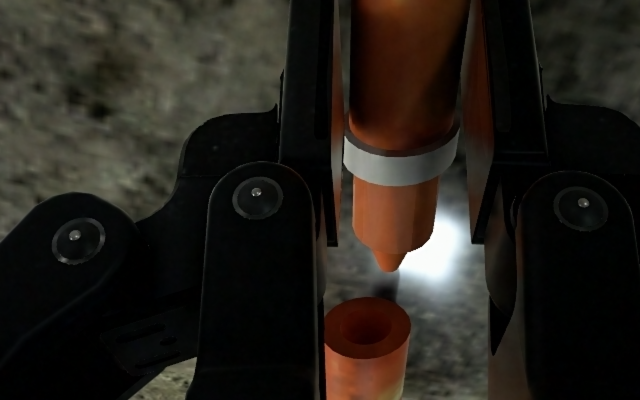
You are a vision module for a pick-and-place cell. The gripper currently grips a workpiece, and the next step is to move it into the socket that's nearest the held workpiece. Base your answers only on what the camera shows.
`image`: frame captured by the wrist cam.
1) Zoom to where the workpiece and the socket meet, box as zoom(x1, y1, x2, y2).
zoom(200, 90, 510, 400)
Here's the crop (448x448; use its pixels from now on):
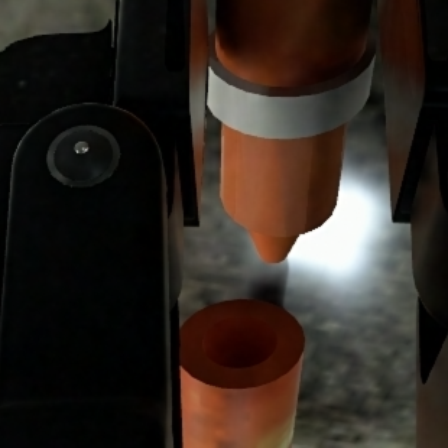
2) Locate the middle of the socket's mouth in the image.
(240,342)
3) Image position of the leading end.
(273,253)
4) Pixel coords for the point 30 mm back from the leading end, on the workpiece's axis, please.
(287,85)
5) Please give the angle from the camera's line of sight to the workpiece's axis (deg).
42°
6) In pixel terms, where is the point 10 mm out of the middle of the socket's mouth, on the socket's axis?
(243,291)
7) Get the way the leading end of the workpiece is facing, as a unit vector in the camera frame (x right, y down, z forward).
[0.02, 0.73, 0.68]
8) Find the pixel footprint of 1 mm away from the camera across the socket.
4.9
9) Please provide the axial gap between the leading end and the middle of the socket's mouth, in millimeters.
15 mm
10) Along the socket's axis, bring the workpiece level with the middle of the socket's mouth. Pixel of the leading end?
(267,330)
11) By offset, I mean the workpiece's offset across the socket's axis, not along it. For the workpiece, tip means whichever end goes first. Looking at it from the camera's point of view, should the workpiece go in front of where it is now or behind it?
front
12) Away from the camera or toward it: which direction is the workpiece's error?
Away from the camera.
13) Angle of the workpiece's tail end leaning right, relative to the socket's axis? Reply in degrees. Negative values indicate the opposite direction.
0
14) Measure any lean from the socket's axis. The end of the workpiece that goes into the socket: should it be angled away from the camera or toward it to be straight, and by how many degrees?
Toward the camera, 8°
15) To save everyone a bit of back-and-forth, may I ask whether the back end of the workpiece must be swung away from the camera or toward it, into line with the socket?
Away
